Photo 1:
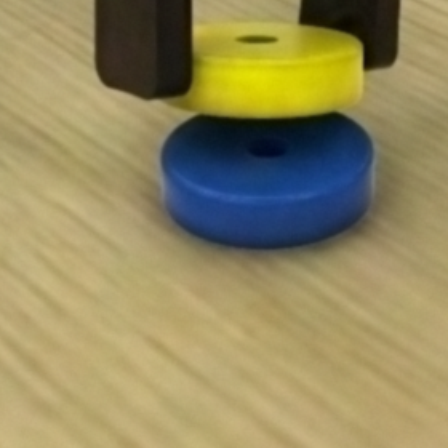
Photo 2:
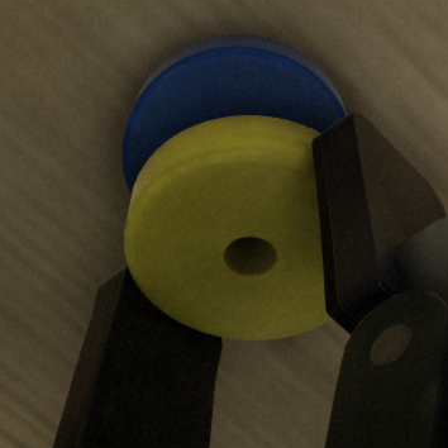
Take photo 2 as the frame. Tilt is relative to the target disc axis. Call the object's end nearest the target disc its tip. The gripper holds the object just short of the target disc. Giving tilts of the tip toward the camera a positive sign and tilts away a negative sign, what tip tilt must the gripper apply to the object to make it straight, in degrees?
-15°
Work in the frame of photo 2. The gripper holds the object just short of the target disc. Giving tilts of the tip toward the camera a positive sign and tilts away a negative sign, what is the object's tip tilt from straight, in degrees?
+15°
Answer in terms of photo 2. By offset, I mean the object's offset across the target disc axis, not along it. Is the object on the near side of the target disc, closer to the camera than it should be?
No
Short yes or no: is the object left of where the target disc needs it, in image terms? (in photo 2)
No
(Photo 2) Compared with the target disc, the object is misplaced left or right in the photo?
Right
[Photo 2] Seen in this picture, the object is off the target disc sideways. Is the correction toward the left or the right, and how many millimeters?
Toward the left, 2.5 mm
